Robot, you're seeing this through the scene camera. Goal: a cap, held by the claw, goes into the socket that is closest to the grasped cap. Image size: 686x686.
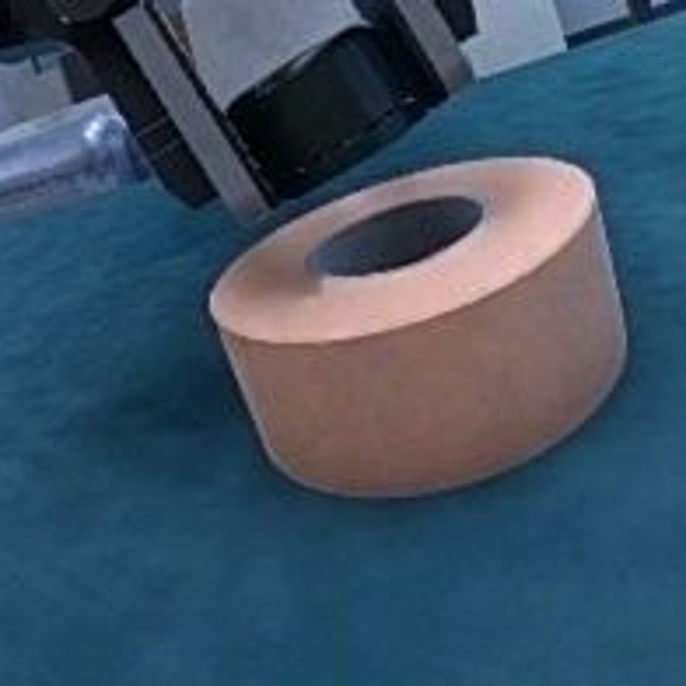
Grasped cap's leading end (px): (354, 157)
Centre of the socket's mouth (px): (397, 234)
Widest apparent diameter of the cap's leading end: 175 px
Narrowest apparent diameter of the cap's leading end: 15 px
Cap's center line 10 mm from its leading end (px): (323, 106)
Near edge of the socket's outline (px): (408, 265)
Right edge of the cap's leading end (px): (429, 110)
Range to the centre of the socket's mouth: 14.6 cm
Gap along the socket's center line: 16 mm
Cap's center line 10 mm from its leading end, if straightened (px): (335, 101)
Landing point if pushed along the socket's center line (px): (382, 242)
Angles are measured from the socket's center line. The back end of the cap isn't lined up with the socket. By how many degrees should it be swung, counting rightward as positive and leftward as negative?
+13°
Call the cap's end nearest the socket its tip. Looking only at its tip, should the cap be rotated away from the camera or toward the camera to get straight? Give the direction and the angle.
Away from the camera, 8°
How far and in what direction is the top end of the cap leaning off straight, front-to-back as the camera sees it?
8° away from the camera
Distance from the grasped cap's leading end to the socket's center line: 3 mm
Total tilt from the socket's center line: 15°
